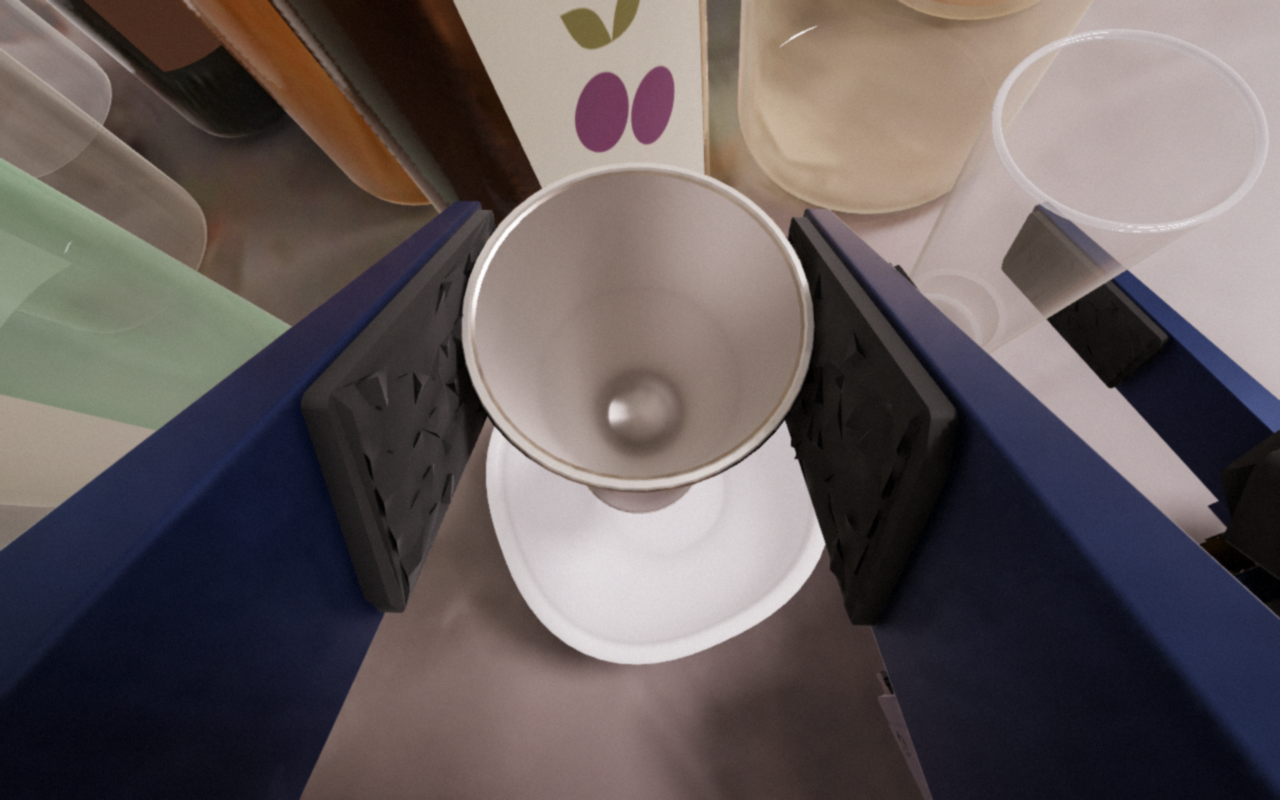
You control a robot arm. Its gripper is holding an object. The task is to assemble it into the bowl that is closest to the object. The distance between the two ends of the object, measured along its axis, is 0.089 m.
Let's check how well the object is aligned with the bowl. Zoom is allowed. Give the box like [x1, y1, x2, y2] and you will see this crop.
[230, 220, 810, 800]
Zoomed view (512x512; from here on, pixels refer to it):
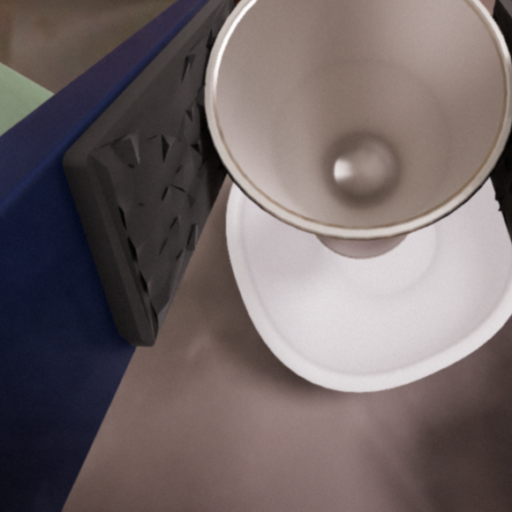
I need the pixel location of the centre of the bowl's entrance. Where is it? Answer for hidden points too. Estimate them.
(370, 225)
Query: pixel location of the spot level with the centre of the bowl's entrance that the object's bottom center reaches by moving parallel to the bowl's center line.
(369, 213)
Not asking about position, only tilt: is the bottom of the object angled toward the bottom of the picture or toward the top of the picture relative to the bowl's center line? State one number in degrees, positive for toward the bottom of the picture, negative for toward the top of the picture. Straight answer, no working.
-1
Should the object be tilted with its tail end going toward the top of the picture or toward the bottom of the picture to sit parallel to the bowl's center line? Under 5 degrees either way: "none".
none
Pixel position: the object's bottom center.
(361, 201)
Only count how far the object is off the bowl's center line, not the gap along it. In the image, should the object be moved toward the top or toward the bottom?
Bottom
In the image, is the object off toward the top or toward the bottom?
Top
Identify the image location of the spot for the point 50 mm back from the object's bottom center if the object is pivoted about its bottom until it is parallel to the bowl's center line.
(330, 155)
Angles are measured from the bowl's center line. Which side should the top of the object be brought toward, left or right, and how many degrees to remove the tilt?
Left, 8°
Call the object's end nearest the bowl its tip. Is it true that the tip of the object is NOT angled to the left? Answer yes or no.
no
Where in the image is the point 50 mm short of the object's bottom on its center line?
(363, 160)
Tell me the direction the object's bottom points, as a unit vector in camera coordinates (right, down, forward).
[-0.01, 0.26, 0.97]
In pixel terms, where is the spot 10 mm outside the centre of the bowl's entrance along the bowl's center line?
(367, 221)
